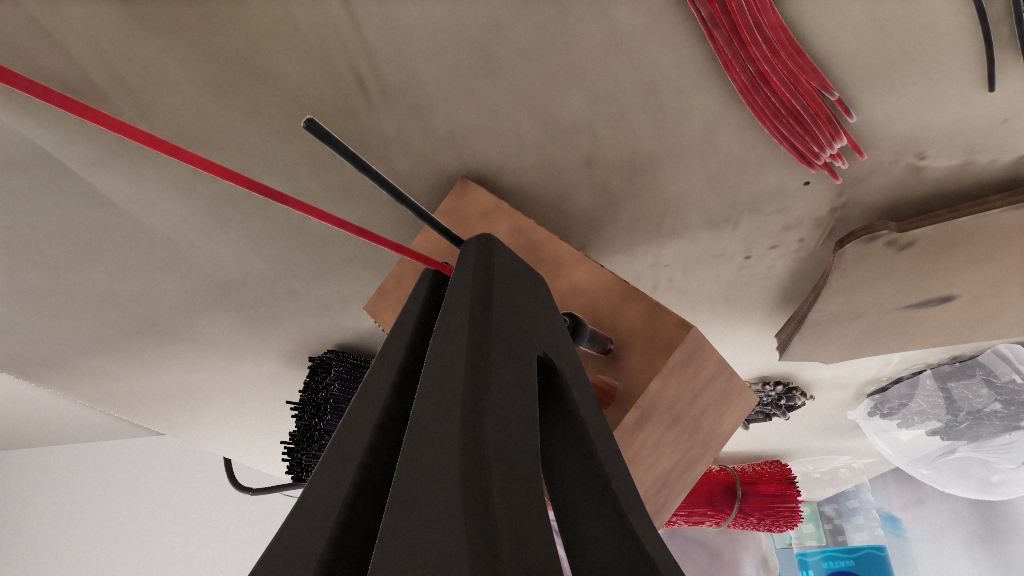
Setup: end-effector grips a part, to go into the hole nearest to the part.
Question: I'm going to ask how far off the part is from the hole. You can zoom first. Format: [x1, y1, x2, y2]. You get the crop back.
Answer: [480, 240, 670, 430]
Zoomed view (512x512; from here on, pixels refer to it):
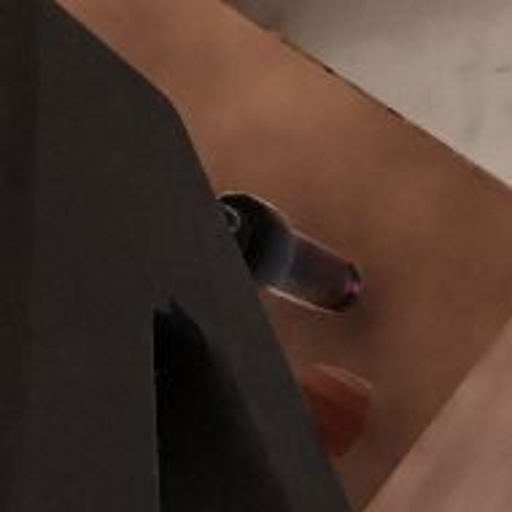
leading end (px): [342, 288]
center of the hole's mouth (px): [322, 411]
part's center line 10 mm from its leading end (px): [268, 253]
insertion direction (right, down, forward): [0.50, 0.36, 0.79]
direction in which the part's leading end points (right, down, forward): [0.56, 0.28, 0.78]
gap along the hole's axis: 1 mm
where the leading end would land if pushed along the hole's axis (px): [350, 294]
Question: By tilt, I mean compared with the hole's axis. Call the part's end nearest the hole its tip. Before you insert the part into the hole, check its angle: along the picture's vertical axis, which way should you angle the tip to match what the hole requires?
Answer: Down
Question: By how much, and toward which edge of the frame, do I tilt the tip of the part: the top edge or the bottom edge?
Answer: 4° toward the bottom edge
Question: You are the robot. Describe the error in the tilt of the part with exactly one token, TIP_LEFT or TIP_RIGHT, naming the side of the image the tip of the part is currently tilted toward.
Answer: TIP_RIGHT
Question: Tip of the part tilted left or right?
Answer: Right
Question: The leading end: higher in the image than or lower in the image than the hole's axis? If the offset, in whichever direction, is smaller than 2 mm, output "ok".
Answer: higher
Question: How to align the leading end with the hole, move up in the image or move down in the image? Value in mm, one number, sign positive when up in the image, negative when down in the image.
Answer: -7
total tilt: 6°
